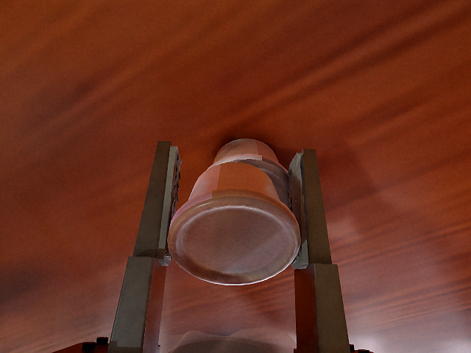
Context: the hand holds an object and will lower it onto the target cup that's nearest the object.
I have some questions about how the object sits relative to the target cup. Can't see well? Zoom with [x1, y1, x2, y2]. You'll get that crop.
[140, 10, 380, 250]
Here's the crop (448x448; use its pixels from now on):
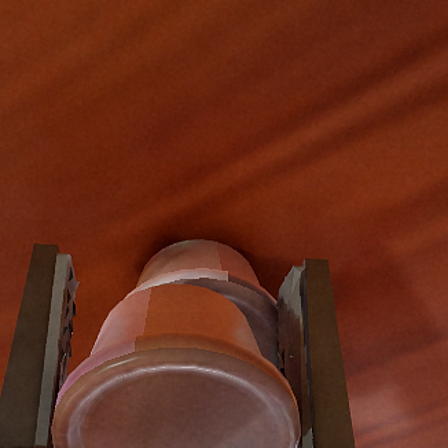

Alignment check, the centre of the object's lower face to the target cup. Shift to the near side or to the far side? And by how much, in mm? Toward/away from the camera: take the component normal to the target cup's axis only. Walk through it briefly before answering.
Leading end at (176, 342), target cup at (198, 356)
Gap along the axis ≈ 8.1 mm
Pushed straight on, it lands at (176, 316)
Its miss has a component of 39.3 px to the near side
Scale that way ≈ 3.5 px/mm
Offset = 39.3 / 3.5 = 11.2 mm
=> 11.2 mm to the far side

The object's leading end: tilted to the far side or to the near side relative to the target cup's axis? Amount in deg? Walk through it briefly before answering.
If it were straight, the object would be seen about 41° from end-on
It's seen about 41° from end-on
Its tail end leans 41 - 41 = 0°
=> 0°
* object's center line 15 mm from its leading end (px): (176, 397)
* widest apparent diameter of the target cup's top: 186 px
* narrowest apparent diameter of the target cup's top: 137 px
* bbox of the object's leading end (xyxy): [100, 280, 251, 395]
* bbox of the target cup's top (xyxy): [106, 281, 292, 418]
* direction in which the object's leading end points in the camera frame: [0.00, -0.61, 0.79]
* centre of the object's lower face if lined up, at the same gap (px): (199, 382)
